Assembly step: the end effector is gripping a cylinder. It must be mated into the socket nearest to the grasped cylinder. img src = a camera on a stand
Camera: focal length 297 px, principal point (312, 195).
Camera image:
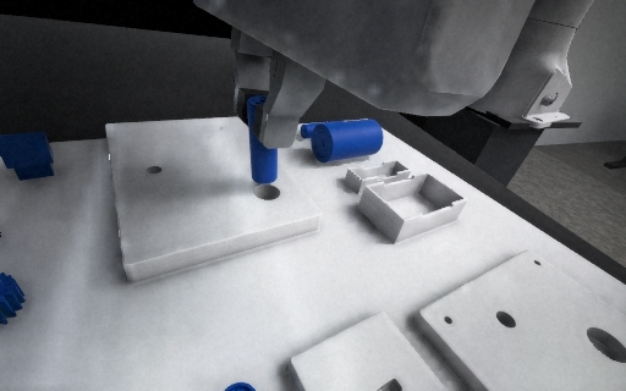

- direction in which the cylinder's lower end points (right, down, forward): [-0.08, 0.78, 0.62]
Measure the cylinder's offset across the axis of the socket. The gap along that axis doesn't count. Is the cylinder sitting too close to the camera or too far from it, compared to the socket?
Too far
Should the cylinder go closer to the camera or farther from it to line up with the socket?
Closer
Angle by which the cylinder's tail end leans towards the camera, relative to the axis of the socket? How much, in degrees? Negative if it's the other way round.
2
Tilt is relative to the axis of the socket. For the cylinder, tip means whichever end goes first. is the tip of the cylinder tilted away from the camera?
yes
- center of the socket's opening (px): (266, 191)
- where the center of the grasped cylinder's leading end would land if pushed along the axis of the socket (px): (263, 187)
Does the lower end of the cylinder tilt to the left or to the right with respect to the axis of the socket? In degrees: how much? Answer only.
right, 5 deg
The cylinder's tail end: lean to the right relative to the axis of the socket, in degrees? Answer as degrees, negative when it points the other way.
-5
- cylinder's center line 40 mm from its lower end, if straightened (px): (269, 116)
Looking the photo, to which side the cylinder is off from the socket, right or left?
Left
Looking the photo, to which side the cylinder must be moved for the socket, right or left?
Right
